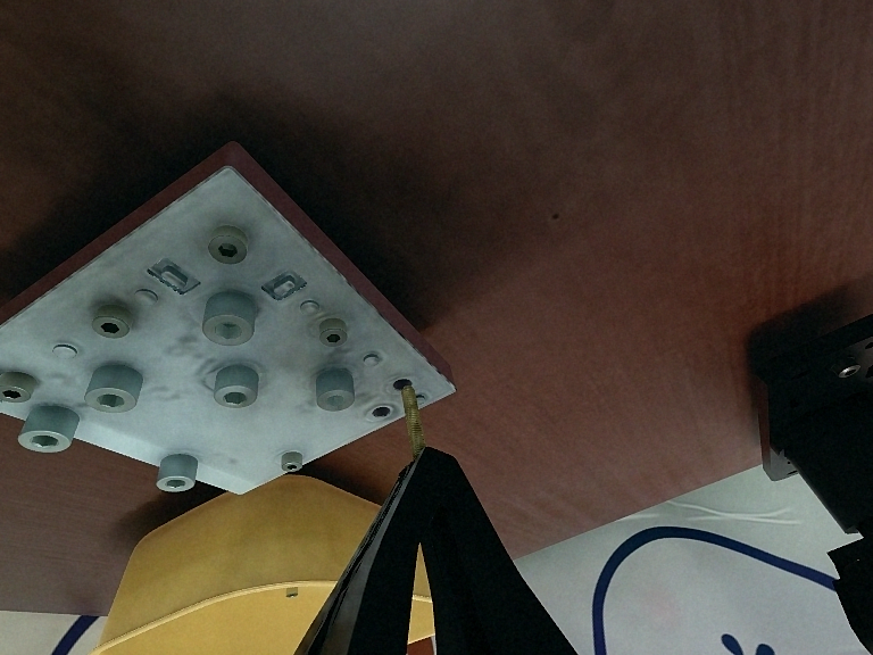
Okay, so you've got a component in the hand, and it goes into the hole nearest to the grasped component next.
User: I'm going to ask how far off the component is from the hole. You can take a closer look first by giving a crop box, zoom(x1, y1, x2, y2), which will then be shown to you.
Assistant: zoom(350, 340, 470, 460)
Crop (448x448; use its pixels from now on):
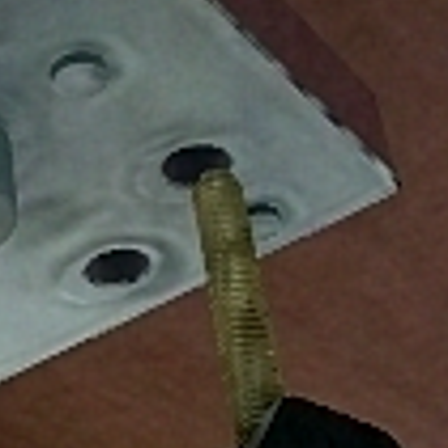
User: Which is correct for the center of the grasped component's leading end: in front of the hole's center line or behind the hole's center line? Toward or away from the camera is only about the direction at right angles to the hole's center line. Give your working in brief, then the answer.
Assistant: Leading end at [215, 180], hole at [195, 167]
Gap along the axis ≈ 3.7 mm
Pushed straight in, it lands at [209, 149]
Its miss has a component of 14.9 px toward the viewer
Scale that way ≈ 6.06 px/mm
Offset = 14.9 / 6.06 = 2.5 mm
Answer: In front
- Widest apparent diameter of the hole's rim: 68 px
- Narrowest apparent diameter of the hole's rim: 39 px
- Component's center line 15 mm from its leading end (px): [241, 316]
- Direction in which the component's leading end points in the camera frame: [-0.20, -0.72, 0.67]
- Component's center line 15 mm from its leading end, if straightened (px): [241, 316]
